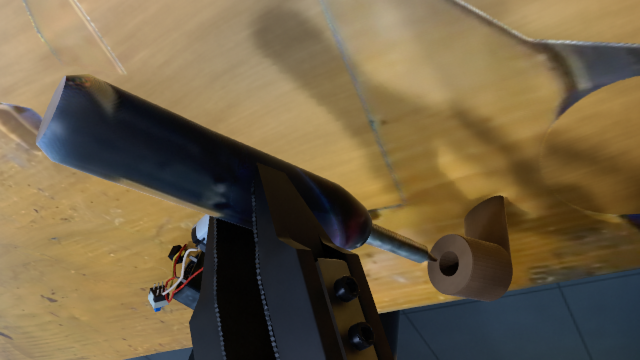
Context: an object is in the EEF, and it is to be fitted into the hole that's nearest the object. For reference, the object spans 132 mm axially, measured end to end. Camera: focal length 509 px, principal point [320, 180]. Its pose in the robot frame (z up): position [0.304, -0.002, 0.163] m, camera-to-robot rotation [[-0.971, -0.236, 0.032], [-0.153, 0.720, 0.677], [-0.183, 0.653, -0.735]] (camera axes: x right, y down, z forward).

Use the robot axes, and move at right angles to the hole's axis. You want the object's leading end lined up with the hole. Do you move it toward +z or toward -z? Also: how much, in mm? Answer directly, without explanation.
2.4 mm +z
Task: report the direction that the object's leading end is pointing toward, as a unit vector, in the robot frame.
[-0.80, 0.50, -0.33]
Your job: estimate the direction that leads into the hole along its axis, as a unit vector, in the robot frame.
[-0.85, 0.38, -0.37]
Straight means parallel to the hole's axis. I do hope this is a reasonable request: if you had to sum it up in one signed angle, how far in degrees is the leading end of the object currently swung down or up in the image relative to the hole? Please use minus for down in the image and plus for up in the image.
-6°
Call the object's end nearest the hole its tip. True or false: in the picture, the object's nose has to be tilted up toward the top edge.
True
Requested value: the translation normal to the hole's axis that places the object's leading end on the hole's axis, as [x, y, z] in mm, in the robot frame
[-2.1, -2.3, 2.4]
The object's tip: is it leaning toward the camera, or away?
away
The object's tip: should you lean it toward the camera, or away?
toward
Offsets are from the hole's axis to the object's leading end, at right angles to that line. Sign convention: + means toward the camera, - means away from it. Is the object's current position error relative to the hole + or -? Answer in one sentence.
The error is -.
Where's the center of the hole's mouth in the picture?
[448, 263]
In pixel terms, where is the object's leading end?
[436, 260]
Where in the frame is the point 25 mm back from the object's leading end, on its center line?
[389, 241]
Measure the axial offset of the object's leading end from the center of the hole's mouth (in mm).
2.2
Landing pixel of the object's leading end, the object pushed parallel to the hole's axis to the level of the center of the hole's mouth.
[441, 261]
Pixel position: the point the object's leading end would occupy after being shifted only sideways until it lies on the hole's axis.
[444, 262]
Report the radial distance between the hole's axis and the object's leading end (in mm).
3.9
